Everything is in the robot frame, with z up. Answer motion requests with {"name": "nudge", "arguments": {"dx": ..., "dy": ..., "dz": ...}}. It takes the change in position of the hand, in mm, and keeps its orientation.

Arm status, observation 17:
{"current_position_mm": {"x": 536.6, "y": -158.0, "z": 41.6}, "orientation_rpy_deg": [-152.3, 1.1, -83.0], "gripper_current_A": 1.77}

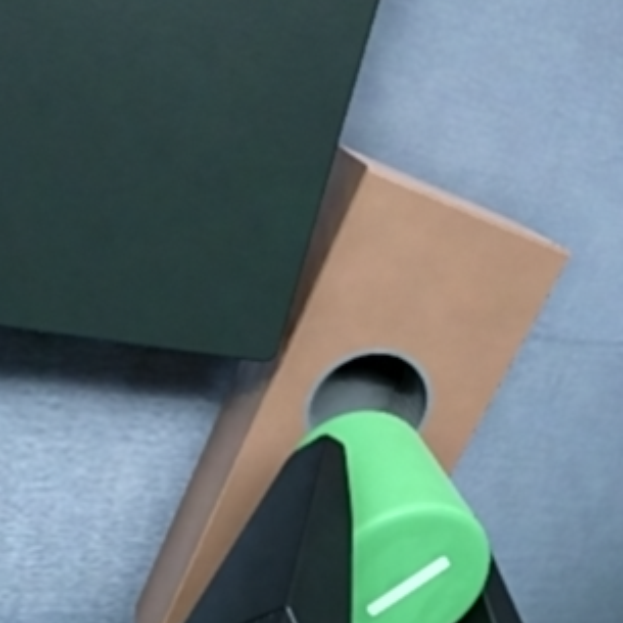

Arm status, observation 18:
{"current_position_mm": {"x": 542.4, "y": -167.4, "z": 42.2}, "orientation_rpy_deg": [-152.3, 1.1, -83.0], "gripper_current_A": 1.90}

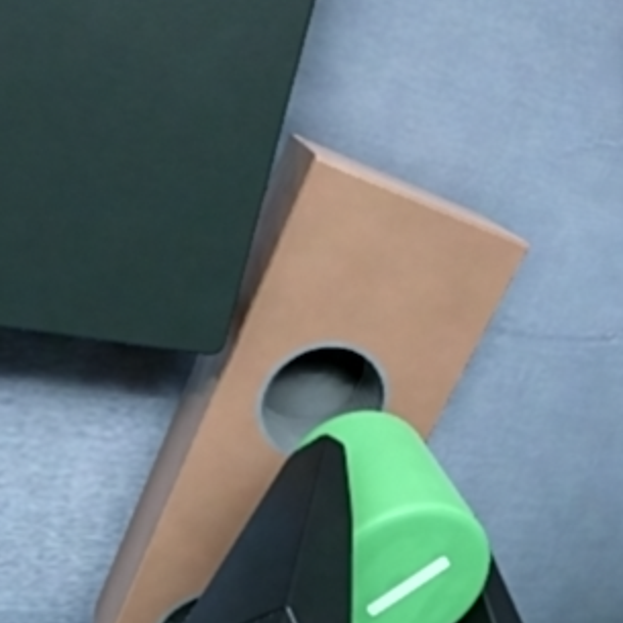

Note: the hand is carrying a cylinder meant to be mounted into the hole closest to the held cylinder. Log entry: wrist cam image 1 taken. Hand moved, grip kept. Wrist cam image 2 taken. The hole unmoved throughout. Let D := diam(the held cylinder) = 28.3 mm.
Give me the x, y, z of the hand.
{"x": 542.4, "y": -167.4, "z": 42.2}
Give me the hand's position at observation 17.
{"x": 536.6, "y": -158.0, "z": 41.6}
